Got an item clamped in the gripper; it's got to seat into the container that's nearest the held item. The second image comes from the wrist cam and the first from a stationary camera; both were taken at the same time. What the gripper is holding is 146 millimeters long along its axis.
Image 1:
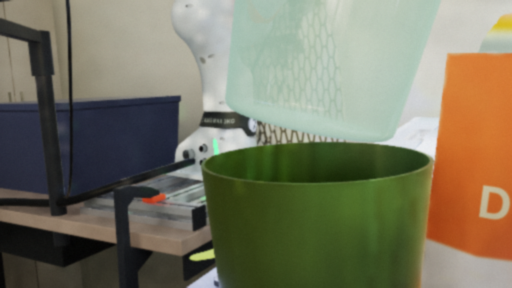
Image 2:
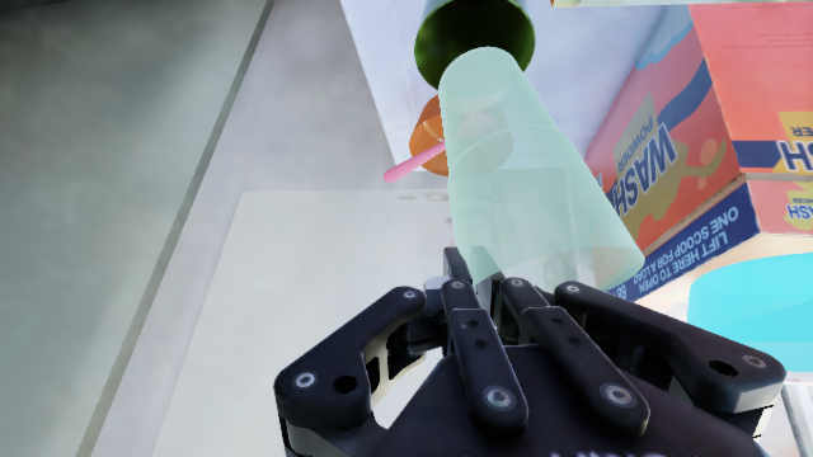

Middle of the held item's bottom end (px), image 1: (307, 122)
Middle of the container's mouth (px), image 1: (313, 158)
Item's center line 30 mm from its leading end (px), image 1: (328, 25)
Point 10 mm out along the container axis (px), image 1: (312, 129)
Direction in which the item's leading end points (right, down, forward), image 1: [-0.19, 0.96, 0.19]
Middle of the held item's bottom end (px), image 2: (477, 83)
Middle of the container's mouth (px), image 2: (472, 53)
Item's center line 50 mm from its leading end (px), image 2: (495, 136)
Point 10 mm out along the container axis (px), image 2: (472, 64)
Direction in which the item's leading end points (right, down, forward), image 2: [-0.12, -0.85, 0.51]
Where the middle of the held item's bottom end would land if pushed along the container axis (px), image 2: (477, 68)
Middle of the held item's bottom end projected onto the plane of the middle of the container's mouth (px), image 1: (308, 165)
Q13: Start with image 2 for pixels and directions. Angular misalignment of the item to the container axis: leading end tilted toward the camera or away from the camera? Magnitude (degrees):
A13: Away, 4.3 degrees
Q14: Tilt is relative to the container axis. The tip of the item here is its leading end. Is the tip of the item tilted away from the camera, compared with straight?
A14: Yes
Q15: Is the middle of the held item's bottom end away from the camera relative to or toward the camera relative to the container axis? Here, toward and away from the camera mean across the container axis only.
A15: Away
